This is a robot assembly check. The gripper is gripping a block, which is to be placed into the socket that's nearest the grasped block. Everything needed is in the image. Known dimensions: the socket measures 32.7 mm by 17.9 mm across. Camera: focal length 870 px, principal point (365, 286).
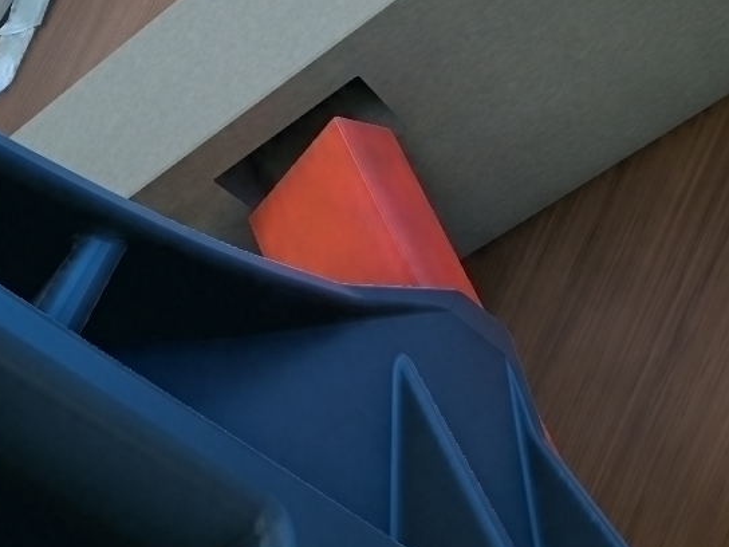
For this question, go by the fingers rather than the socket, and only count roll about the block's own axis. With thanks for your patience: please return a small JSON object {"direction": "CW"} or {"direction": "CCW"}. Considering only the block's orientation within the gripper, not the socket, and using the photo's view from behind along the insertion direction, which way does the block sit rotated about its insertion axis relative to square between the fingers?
{"direction": "CCW"}

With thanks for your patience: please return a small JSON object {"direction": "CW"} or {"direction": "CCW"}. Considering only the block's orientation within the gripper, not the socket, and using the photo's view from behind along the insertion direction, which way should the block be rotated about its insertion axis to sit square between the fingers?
{"direction": "CW"}

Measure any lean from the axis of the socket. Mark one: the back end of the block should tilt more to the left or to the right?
left

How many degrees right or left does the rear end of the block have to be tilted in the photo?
3.9° left.

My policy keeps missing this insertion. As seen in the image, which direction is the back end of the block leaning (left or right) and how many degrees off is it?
Right, 3.9 degrees

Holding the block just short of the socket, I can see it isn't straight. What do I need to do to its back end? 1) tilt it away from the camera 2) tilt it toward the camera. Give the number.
2

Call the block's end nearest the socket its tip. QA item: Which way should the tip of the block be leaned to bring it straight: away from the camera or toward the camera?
The tip should be leaned 9.0° away from the camera.

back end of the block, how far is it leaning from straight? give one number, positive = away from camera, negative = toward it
+9.0°

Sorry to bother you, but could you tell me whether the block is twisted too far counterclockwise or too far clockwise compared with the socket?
Counterclockwise

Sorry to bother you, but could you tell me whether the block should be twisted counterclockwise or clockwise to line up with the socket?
Clockwise

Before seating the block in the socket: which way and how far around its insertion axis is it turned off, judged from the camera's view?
counterclockwise 20.6°
